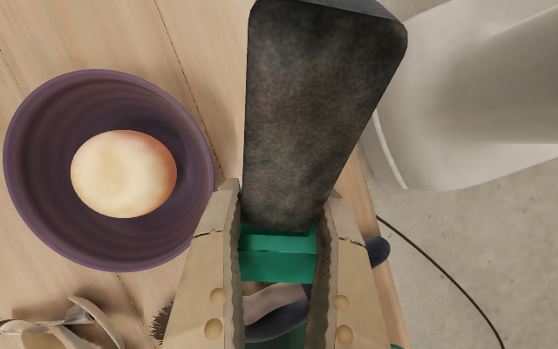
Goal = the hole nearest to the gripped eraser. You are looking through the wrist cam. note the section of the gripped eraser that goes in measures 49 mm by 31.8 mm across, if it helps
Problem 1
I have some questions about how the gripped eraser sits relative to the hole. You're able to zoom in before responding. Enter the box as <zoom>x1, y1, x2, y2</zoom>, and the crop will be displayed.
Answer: <zoom>140, 0, 470, 330</zoom>
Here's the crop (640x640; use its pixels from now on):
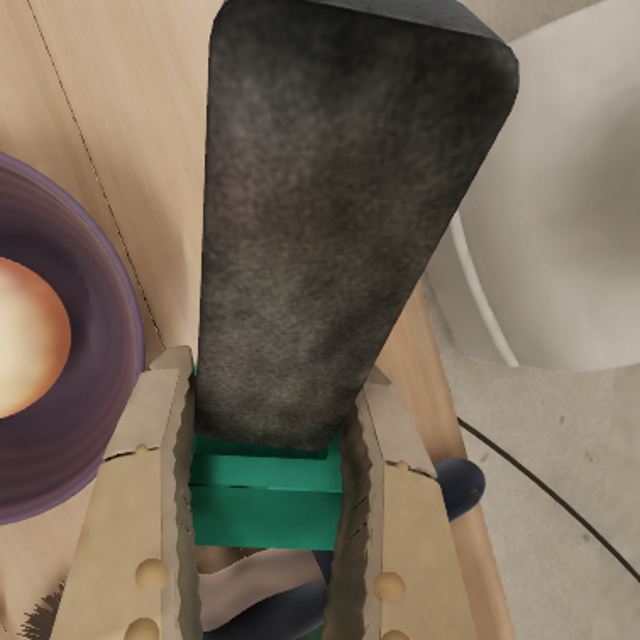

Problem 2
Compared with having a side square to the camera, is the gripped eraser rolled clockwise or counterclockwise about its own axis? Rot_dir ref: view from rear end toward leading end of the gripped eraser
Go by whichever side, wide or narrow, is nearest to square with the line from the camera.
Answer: Counterclockwise

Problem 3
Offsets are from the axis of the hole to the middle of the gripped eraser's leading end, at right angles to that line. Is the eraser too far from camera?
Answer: Yes

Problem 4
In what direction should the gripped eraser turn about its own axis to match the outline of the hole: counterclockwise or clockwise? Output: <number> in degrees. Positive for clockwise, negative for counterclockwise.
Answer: -1.4

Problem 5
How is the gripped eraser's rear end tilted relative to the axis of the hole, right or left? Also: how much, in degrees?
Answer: Right, 5.2°

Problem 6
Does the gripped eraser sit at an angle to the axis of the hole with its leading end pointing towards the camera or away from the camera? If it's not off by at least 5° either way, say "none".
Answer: Away

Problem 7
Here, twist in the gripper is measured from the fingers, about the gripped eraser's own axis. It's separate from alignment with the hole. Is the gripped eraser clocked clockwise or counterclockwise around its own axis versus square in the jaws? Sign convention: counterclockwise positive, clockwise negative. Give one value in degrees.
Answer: -1.5

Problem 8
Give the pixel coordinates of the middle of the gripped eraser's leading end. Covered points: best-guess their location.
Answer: [262, 410]

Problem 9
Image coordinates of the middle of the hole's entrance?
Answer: [259, 420]

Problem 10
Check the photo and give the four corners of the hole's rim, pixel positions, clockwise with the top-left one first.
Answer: [200, 387], [320, 393], [328, 460], [187, 453]

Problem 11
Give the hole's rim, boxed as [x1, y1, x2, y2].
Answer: [187, 387, 328, 460]

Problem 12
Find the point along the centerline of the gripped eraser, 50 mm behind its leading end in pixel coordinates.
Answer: [285, 322]

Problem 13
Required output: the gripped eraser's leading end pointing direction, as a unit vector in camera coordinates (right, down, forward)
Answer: [-0.15, 0.65, 0.75]

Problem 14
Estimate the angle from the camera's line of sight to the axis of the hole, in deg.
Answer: 40.5°

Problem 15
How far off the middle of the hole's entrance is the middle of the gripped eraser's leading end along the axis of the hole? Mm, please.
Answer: 4 mm

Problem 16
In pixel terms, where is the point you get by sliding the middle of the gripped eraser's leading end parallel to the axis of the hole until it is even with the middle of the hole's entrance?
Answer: [261, 417]

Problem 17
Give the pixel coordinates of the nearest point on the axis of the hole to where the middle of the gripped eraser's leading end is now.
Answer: [260, 413]
